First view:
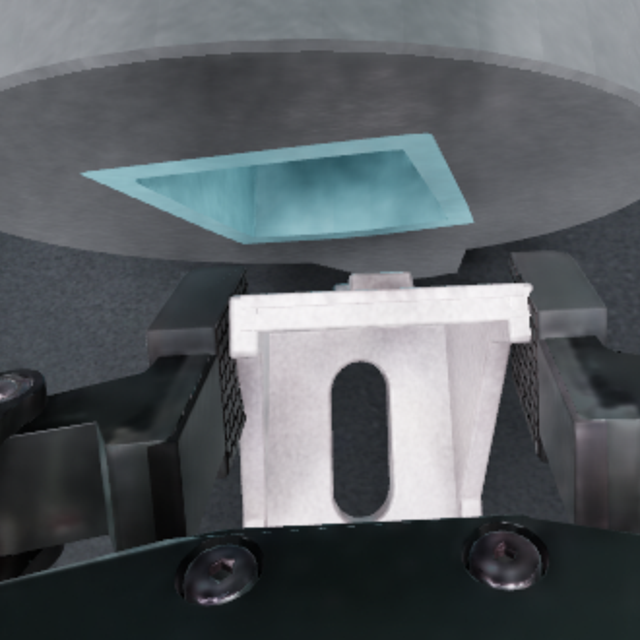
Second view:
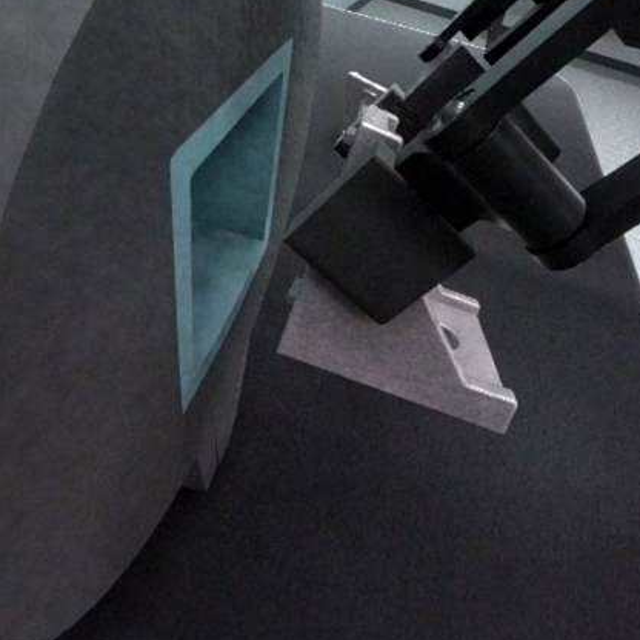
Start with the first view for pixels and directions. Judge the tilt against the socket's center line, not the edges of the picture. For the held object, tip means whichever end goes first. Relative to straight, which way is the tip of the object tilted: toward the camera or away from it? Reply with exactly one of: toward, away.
toward

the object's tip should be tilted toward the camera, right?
no

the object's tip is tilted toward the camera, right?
yes

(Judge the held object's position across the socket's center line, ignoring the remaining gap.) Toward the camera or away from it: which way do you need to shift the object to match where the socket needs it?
Away

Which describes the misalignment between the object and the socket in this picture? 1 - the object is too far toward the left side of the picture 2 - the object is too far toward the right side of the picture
2

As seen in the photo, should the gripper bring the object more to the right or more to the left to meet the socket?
It should bring it more to the left.
